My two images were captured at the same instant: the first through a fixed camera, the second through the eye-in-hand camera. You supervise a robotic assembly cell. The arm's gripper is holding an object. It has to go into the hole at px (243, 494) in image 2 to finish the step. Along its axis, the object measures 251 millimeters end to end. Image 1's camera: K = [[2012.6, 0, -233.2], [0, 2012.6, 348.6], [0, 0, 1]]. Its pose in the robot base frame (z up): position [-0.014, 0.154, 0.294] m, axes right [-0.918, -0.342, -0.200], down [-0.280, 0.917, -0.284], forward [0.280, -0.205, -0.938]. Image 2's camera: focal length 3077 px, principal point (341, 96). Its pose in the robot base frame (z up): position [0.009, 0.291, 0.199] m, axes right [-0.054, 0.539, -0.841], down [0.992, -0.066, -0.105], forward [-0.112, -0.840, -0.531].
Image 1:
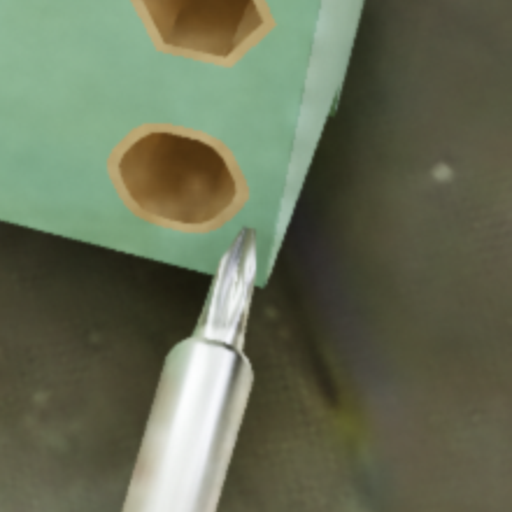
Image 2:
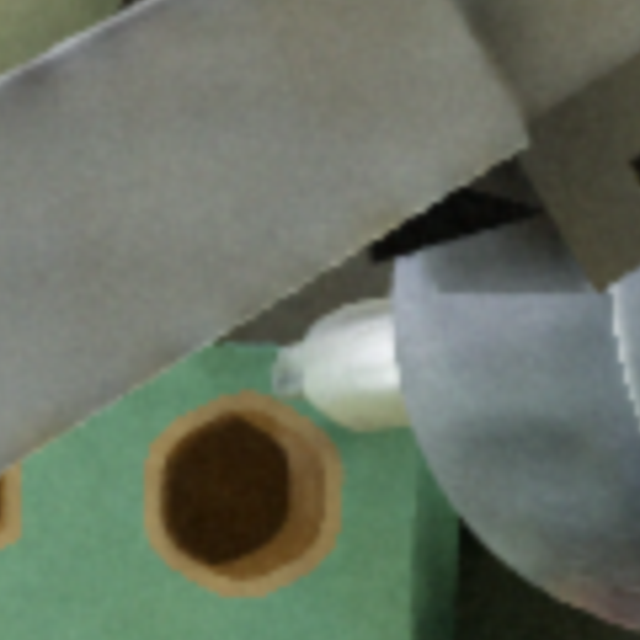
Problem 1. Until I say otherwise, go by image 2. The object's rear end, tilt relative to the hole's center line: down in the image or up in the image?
Up
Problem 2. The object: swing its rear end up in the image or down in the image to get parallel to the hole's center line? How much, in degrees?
2° down
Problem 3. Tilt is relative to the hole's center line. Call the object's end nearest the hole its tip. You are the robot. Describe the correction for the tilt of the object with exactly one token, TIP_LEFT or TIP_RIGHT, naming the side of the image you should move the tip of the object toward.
TIP_RIGHT
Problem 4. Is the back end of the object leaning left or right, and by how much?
Right, 13°
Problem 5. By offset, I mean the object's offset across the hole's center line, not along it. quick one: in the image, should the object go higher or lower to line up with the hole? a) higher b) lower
b
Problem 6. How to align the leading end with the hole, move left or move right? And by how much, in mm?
2.6 mm left
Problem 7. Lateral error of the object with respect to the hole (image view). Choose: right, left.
Right
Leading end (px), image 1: (249, 227)
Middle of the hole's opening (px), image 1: (177, 179)
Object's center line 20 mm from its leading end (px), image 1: (209, 373)
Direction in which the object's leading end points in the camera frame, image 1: [0.33, -0.85, 0.42]
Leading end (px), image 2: (278, 378)
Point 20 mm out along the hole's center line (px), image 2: (266, 500)
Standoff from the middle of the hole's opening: 2.6 mm
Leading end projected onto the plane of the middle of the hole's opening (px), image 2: (275, 378)
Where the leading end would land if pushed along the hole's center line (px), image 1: (255, 212)
